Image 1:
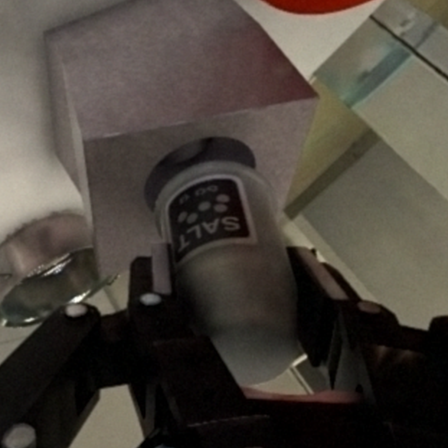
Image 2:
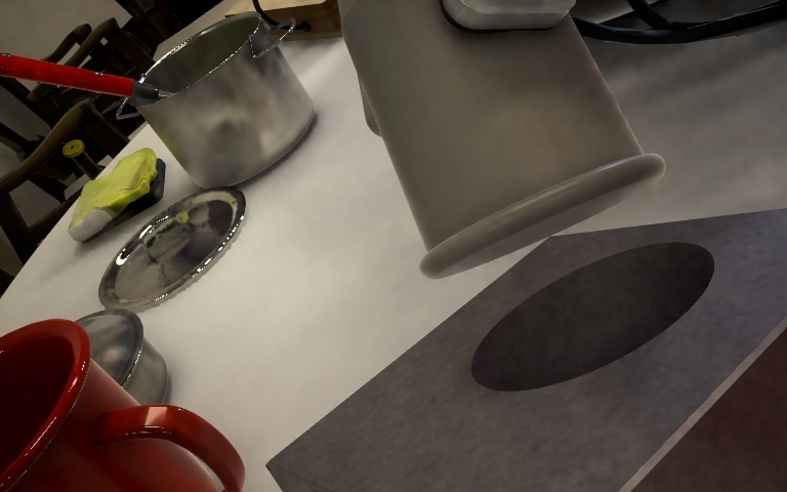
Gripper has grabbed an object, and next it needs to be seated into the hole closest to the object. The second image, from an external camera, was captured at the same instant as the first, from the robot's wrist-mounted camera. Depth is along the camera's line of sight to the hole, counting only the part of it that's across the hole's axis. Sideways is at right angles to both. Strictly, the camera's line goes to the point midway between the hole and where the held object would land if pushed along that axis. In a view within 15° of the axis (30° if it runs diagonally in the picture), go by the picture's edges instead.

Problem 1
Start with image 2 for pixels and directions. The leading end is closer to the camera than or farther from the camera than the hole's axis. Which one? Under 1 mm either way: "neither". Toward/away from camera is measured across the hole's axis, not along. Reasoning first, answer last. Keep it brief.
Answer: Image 2: leading end at (545, 231), hole at (586, 311)
Image 1: leading end at (214, 211), hole at (199, 182)
Let g be the gap along the axis, d the offset away from image 2's camera, and s the offset to the right in image 2
s ≈ 0.5 mm
In image 2 it looks 15.8 mm out along the axis: 0.93 g + 0.36 d = 15.8
In image 1 it looks 12.6 mm out along the axis: 0.76 g - 0.54 d - 0.36 s = 12.6
Solving: g = 16.9 mm, d = 0.2 mm
So: neither
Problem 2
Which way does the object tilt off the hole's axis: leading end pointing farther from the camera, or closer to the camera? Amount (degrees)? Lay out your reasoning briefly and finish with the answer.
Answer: If it were straight, the object would be seen about 75° from end-on
It's seen about 94° from end-on
Its tail end leans 94 - 75 = 19° farther from the camera, so its leading end points closer to the camera
So: 19° closer
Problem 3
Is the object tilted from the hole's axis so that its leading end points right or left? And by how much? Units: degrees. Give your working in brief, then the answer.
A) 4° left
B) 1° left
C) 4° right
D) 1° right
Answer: Leading end at (545, 231)
30 mm back along its center line: (477, 82)
If it were straight, that would be at (464, 82)
The difference has a component of 12.0 px right
At about 5.74 px/mm, that's 12.0 / 5.74 = 2.1 mm
Its tail end leans asin(2.1 / 30) = 4° that way, so its leading end points left
So: A
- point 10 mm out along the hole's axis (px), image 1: (207, 199)
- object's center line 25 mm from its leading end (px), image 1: (223, 252)
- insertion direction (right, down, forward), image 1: [-0.19, -0.74, 0.65]
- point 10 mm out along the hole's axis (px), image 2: (561, 265)
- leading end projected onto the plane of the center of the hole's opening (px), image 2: (588, 310)
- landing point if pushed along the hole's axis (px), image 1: (200, 181)
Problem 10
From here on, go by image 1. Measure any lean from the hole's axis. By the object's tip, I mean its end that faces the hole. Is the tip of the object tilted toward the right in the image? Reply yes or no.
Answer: yes
